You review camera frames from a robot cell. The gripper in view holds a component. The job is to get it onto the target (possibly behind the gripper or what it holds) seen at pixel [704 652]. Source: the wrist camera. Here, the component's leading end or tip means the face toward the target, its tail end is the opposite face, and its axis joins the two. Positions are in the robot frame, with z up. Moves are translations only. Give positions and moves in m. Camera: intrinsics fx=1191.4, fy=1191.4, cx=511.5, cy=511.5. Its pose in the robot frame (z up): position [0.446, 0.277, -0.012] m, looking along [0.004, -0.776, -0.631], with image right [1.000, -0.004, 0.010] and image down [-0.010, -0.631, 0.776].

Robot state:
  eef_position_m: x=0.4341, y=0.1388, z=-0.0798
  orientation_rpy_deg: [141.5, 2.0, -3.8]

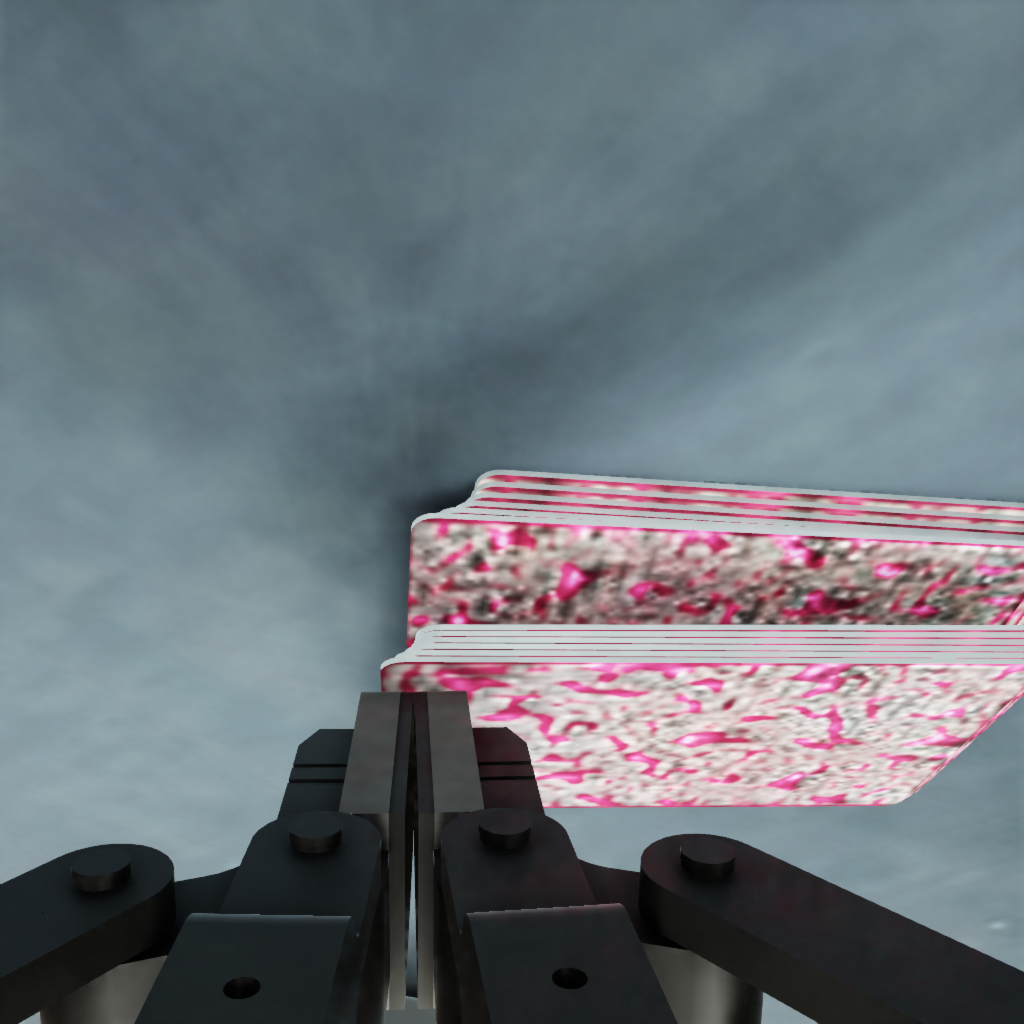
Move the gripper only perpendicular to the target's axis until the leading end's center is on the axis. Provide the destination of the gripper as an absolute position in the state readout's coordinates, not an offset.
x=0.4340, y=0.1437, z=-0.0798

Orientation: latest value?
[141.5, 2.0, -3.8]

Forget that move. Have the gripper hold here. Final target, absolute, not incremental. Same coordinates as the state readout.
x=0.4341, y=0.1388, z=-0.0798
